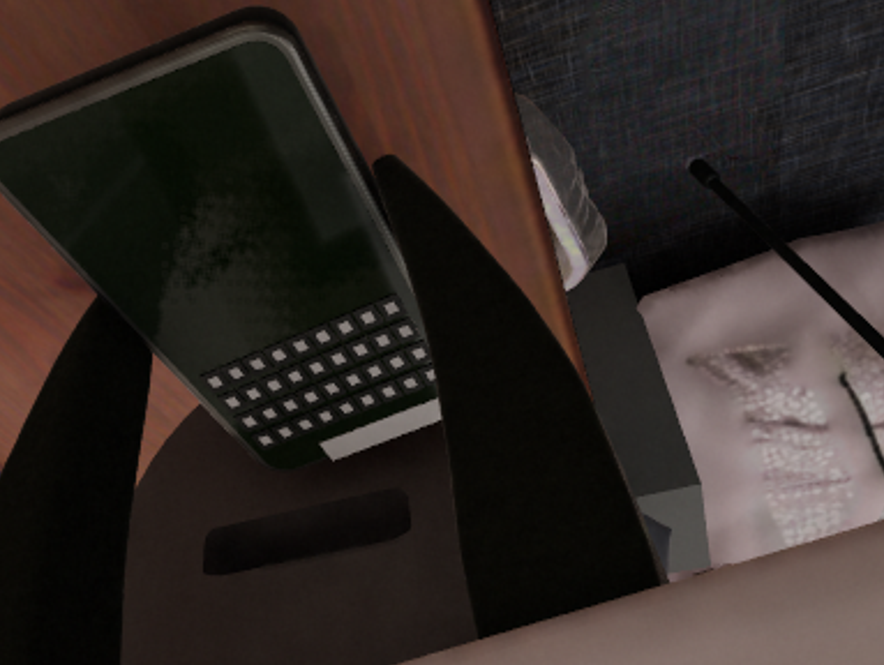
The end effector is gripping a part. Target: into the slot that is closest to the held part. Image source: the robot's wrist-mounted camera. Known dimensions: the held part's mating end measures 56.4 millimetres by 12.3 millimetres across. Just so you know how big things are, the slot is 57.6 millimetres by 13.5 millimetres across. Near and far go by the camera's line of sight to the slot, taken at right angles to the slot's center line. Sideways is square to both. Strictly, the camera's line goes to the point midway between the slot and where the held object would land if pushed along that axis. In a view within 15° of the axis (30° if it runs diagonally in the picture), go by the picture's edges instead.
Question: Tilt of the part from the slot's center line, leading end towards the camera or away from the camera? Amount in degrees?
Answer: 11.5° towards

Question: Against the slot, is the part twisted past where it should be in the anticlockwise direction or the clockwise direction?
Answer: anticlockwise

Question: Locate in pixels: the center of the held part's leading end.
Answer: (376, 428)

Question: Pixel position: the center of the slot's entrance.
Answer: (302, 532)

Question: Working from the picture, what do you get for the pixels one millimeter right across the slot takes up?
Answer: 4.0

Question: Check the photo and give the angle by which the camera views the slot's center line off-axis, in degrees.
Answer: 32.9

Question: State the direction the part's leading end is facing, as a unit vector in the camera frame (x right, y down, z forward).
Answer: [0.46, 0.67, 0.58]

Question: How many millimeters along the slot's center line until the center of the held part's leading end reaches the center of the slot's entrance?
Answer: 18.5 mm

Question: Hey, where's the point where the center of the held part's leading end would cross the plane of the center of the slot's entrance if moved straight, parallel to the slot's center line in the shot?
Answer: (401, 461)

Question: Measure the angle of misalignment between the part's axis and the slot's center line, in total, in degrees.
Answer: 11.7
